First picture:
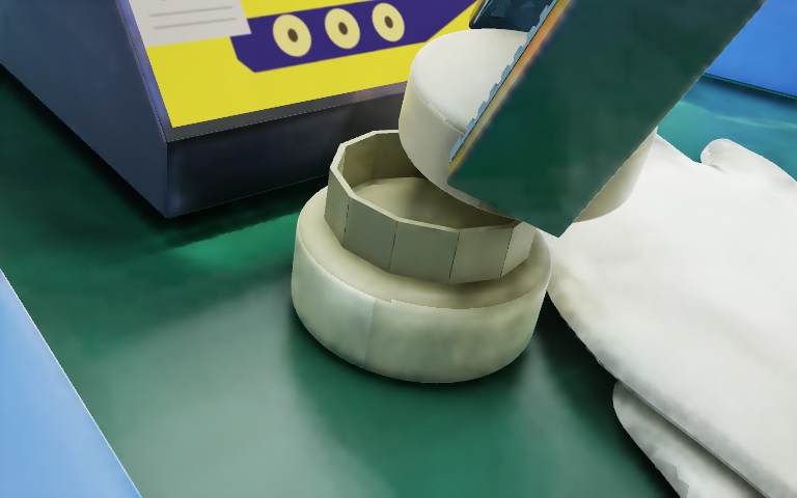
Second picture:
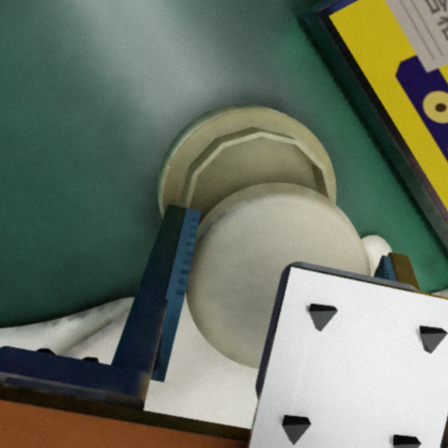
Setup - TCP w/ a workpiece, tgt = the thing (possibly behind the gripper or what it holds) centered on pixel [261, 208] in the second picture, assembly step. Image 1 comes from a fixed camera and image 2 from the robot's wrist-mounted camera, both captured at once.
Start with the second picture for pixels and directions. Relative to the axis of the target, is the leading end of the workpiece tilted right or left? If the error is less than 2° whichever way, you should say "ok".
right
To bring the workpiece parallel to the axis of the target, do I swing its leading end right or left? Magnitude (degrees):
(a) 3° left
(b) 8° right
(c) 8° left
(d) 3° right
c
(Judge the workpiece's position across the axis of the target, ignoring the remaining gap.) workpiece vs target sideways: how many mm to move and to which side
3 mm, left
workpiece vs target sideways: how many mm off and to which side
3 mm, right
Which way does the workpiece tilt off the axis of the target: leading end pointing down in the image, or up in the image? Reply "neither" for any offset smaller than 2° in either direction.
neither
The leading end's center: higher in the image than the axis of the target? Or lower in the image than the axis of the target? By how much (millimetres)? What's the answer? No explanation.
17 mm lower
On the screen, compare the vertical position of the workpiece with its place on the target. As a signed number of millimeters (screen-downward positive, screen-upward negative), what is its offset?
+17 mm
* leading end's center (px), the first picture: [516, 148]
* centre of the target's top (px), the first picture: [437, 174]
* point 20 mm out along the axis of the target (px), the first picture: [454, 87]
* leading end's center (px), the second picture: [275, 267]
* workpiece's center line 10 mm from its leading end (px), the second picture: [278, 279]
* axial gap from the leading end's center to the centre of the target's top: 6 mm
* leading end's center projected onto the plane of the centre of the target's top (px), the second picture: [270, 261]
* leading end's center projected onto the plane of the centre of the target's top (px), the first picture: [510, 173]
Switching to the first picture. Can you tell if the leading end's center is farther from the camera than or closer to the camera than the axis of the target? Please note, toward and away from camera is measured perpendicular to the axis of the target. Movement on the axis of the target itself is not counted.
farther
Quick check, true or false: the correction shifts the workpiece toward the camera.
True
